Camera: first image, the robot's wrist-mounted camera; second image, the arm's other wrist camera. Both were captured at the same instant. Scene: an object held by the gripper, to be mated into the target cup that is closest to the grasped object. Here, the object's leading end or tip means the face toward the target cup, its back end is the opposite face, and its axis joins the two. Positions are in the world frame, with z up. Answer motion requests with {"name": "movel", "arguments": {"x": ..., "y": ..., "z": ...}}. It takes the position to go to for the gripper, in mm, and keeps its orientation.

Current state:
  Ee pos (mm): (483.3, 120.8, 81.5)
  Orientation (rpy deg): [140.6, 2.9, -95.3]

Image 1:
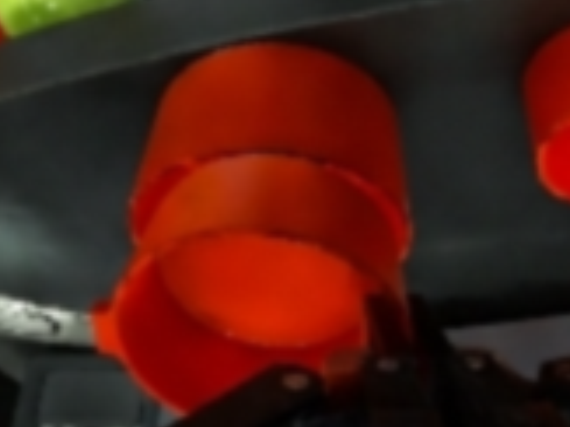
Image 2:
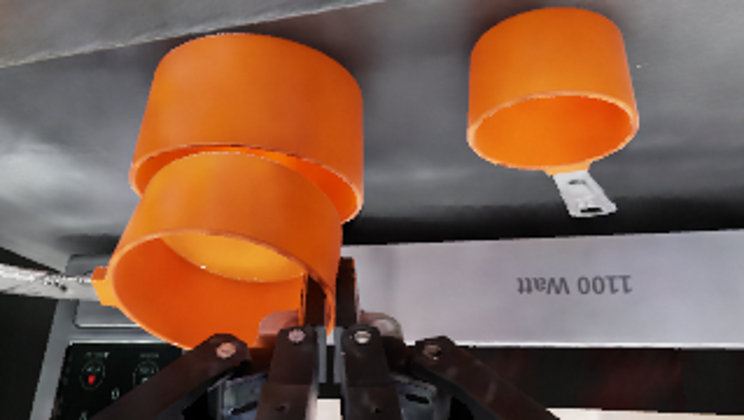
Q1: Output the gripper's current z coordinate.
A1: 81.5

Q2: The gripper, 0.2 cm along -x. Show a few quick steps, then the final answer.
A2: Now at (483.3, 120.8, 81.5)
Move by (-2.0, 0.0, 0.0)
x: 483.3 - 2.0 = 481.3
y: 120.8 + 0.0 = 120.8
z: 81.5 + 0.0 = 81.5
=> {"name": "movel", "arguments": {"x": 481.3, "y": 120.8, "z": 81.5}}

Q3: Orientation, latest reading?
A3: [140.6, 2.9, -95.3]
